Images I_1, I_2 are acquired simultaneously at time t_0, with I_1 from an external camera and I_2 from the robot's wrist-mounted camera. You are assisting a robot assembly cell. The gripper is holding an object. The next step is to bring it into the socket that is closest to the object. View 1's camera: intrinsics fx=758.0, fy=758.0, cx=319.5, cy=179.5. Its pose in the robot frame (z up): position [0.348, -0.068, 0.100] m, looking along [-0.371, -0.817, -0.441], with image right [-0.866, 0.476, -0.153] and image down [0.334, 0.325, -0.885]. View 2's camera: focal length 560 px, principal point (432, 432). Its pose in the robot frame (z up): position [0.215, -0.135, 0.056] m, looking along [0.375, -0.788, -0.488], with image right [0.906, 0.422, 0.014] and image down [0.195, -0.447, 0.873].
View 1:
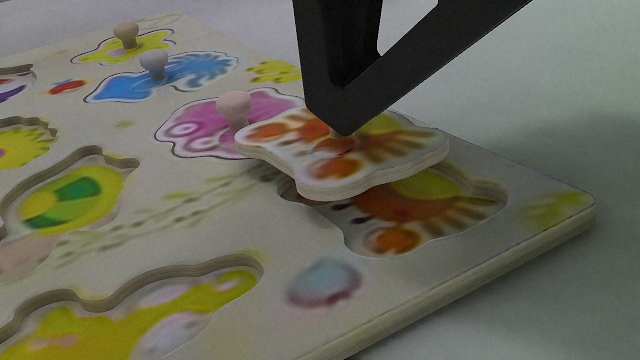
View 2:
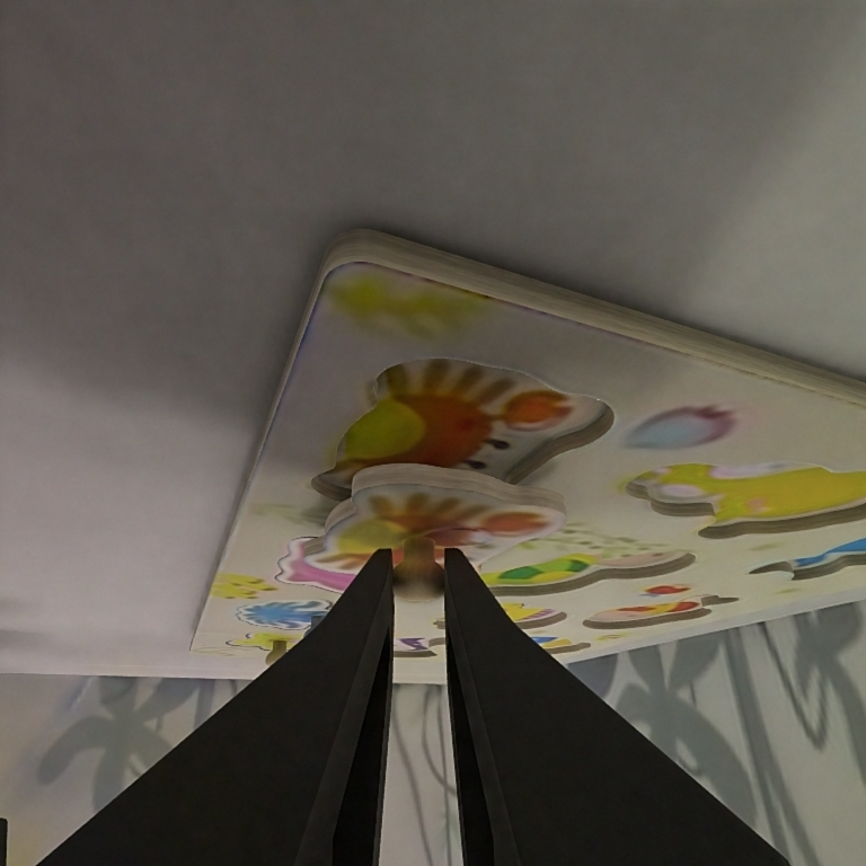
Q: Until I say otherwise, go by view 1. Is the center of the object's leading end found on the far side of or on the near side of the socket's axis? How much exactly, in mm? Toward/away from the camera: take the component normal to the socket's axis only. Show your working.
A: View 1: leading end at (336, 147), socket at (384, 191)
View 2: leading end at (425, 527), socket at (450, 457)
Let g be the gap along the axis, d the offset away from view 1's camera, and s the offset to the right in view 1
s ≈ -11.1 mm
In view 1 it looks 13.6 mm out along the axis: 0.89 g + 0.47 d + 0.01 s = 13.6
In view 2 it looks -5.9 mm across the axis (right is positive): -0.82 d - 0.57 s = -5.9
Solving: g = 7.5 mm, d = 14.9 mm
Final answer: 14.9 mm to the far side

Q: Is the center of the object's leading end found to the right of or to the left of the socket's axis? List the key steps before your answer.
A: Leading end at (336, 147), socket at (384, 191)
Gap along the axis ≈ 7.8 mm
Pushed straight in, it lands at (340, 172)
Its miss has a component of 40.9 px left
Scale that way ≈ 3.68 px/mm
Offset = 40.9 / 3.68 = 11.1 mm
Final answer: Left

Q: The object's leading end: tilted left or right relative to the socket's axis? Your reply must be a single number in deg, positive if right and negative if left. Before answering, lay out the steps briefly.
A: Leading end at (336, 147)
10 mm back along its center line: (331, 114)
If it were straight, that would be at (331, 114)
The difference has a component of 0.2 px right
At about 3.69 px/mm, that's 0.2 / 3.69 = 0.1 mm
Its rear end leans asin(0.1 / 10) = 1° that way, so its leading end points left
Final answer: -1
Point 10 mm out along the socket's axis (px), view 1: (380, 157)
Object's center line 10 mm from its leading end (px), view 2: (424, 573)
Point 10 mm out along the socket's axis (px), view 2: (451, 505)
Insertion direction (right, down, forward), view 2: [-0.01, -0.87, 0.49]
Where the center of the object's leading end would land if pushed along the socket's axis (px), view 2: (424, 494)
